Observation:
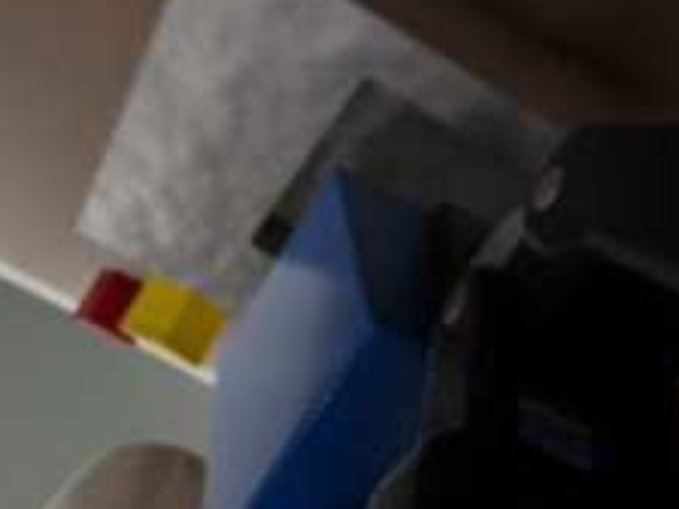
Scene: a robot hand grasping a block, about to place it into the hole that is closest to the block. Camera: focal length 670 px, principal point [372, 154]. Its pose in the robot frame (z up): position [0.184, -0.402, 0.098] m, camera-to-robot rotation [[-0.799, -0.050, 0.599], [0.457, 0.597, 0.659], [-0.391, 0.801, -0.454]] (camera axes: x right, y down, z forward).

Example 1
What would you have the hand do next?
Swing the block's tail end 16 degrees left and 16 degrees to the far side, pivoting on its leading end. Move the block 3 mm right and 11 mm to the near side. Then guide it straight in.
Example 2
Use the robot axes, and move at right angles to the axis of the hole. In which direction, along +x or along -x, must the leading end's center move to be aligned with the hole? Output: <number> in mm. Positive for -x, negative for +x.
7
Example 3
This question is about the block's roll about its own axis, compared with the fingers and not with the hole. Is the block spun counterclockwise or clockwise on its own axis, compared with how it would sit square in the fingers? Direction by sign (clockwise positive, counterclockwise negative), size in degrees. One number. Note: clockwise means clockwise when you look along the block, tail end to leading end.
1
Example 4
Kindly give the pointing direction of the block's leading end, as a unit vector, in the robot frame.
[0.68, 0.32, -0.66]
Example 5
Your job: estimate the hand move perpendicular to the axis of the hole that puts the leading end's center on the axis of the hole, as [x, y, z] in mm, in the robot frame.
[-6.8, -7.5, -5.1]
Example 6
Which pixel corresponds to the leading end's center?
[380, 310]
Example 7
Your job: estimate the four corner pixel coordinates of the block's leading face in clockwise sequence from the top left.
[334, 160], [542, 261], [418, 434], [215, 361]
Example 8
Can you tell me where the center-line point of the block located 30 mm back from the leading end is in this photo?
[408, 418]
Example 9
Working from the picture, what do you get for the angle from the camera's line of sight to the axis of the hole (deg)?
42 degrees
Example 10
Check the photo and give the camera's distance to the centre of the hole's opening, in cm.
14.1 cm
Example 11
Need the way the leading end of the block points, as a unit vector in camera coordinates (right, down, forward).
[-0.14, -0.37, 0.92]
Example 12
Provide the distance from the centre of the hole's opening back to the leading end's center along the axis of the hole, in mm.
13 mm
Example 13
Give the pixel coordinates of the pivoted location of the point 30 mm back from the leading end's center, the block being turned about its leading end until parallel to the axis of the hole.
[350, 446]
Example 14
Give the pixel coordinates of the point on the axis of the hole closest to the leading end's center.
[401, 276]
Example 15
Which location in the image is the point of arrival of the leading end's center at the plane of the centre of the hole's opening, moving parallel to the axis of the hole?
[390, 265]
